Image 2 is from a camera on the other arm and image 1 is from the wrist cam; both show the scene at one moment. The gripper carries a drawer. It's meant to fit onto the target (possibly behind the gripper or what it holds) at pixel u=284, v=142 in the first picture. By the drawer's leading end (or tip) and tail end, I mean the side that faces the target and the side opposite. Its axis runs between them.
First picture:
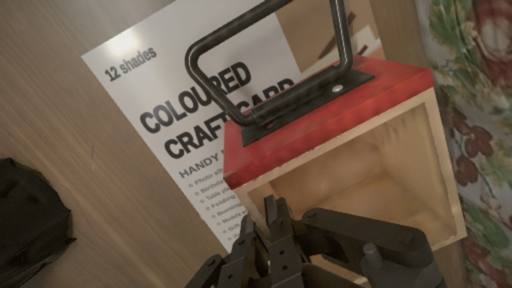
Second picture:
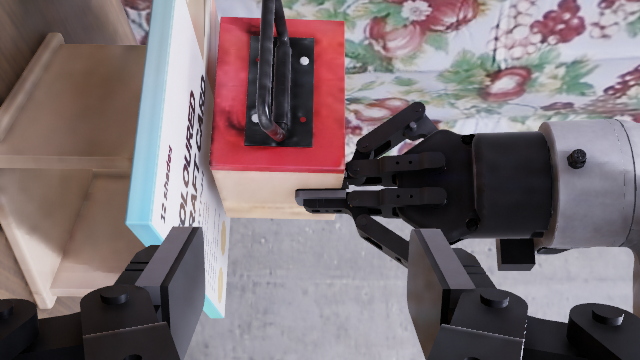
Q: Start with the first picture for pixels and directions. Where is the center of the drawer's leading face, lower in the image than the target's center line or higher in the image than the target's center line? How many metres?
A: 0.0030 m lower
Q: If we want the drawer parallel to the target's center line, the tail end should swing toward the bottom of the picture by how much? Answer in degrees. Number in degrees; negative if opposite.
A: -1.4
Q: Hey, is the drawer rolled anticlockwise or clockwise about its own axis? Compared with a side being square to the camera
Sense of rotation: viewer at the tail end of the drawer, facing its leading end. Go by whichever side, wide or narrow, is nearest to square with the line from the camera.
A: clockwise
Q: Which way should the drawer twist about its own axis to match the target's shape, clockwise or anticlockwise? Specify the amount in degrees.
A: 1.2° clockwise
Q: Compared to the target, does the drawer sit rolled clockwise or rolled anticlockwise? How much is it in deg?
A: 1.2° anticlockwise
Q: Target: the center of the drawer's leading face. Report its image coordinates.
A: (313, 147)
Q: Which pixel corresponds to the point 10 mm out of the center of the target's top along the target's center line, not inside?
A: (286, 146)
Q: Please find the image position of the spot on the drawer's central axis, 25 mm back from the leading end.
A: (323, 160)
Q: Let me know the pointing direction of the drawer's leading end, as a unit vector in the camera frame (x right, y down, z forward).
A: [-0.10, -0.40, 0.91]
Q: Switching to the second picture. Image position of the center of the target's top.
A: (209, 142)
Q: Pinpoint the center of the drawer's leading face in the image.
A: (223, 124)
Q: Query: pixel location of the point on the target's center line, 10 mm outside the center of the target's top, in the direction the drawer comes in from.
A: (223, 142)
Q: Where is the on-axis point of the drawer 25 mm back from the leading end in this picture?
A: (256, 125)
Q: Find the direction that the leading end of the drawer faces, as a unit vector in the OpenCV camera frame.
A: [-1.00, -0.03, -0.04]
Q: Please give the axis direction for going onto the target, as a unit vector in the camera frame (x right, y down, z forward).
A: [-1.00, -0.01, -0.02]
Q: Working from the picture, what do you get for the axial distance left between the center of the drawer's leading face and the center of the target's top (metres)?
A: 0.0074
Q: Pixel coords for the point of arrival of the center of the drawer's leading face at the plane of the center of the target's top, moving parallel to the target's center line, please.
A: (214, 124)
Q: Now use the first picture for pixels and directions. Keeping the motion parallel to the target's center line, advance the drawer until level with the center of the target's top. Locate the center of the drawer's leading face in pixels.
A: (311, 144)
